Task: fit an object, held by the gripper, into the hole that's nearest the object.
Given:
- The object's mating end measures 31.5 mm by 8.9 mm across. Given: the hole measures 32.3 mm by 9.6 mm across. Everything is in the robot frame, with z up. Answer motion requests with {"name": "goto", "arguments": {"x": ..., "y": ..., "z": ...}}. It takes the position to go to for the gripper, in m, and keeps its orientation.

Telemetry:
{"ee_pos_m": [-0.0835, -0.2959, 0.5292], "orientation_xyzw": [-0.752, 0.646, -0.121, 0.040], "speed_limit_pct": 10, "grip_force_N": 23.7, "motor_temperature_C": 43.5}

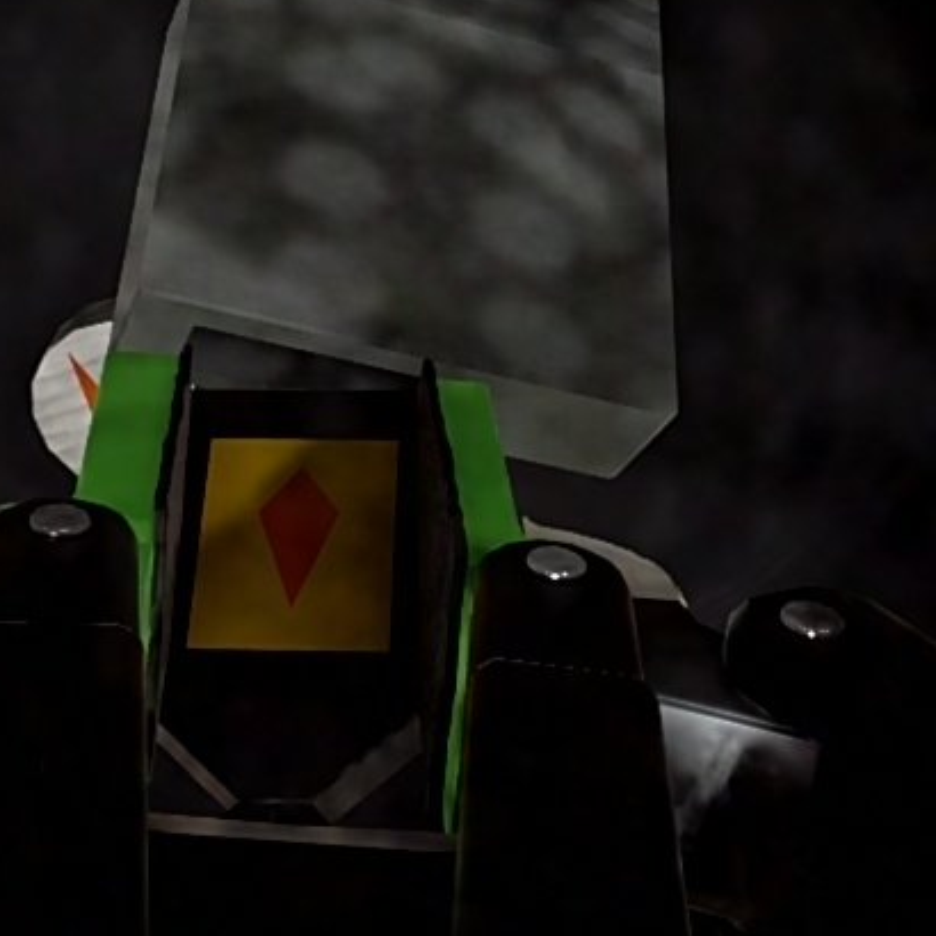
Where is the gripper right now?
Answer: [-0.0835, -0.2959, 0.5292]
